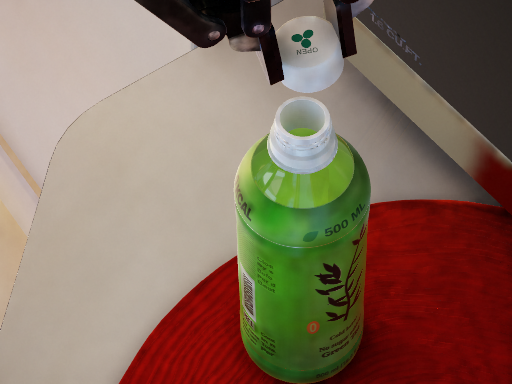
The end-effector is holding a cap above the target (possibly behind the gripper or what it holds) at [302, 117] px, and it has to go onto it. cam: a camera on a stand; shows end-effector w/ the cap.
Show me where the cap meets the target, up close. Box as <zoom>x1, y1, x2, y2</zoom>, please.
<zoom>240, 10, 380, 150</zoom>
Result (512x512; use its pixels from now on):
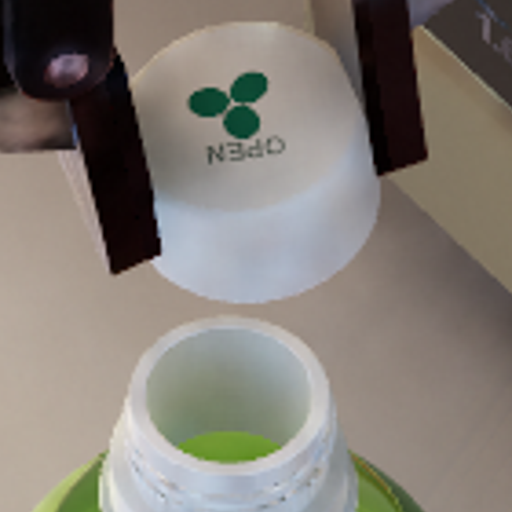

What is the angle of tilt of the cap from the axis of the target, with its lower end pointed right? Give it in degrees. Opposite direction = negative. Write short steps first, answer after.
Lower end at (256, 204)
10 mm back along its center line: (246, 154)
If it were straight, that would be at (256, 152)
The difference has a component of 9.8 px left
At about 8.5 px/mm, that's 9.8 / 8.5 = 1.2 mm
Its upper end leans asin(1.2 / 10) = 7° that way, so its lower end points right
Answer: 7

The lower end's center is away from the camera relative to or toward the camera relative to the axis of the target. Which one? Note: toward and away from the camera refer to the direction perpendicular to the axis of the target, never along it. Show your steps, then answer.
Lower end at (256, 204), target at (229, 394)
Gap along the axis ≈ 33.7 mm
Pushed straight on, it lands at (254, 373)
Its miss has a component of 21.0 px away from the camera
Scale that way ≈ 6.5 px/mm
Offset = 21.0 / 6.5 = 3.2 mm
Answer: Away
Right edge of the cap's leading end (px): (381, 196)
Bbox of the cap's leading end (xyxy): [131, 103, 381, 308]
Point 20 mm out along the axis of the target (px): (229, 296)
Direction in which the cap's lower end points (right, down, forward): [0.14, 0.52, 0.84]
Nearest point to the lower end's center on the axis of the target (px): (230, 225)
